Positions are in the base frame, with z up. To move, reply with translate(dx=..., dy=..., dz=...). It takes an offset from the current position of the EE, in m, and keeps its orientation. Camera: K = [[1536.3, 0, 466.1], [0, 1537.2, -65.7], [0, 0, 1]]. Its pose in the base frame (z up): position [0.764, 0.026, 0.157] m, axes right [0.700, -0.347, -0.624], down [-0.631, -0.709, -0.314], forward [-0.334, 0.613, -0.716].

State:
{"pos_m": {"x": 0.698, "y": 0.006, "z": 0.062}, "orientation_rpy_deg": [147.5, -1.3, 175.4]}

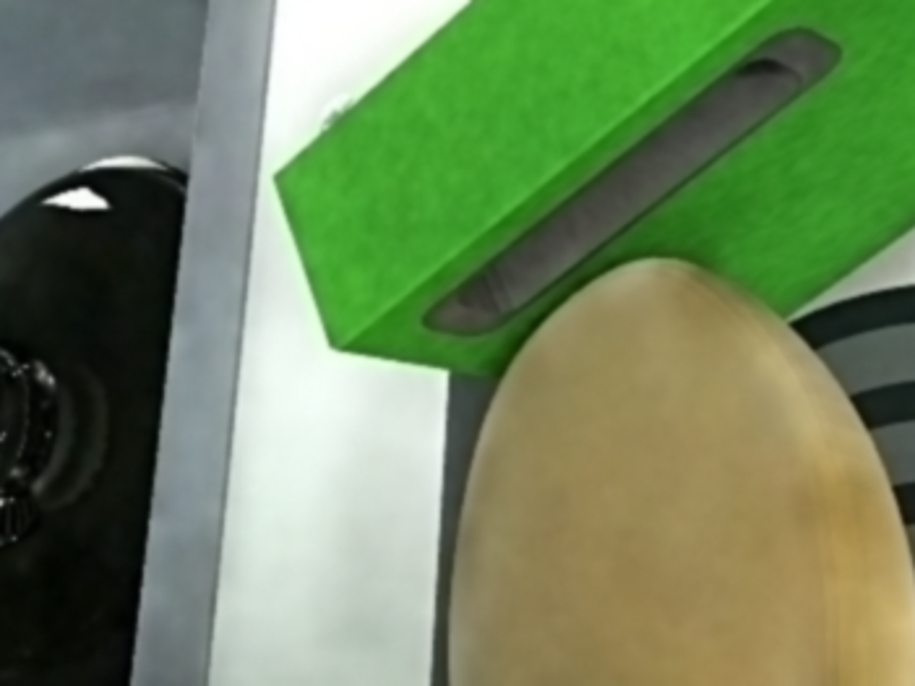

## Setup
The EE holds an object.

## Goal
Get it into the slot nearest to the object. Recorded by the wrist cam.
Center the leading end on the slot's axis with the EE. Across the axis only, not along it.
translate(dx=0.012, dy=0.000, dz=0.009)
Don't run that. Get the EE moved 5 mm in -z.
translate(dx=0.000, dy=0.000, dz=-0.005)
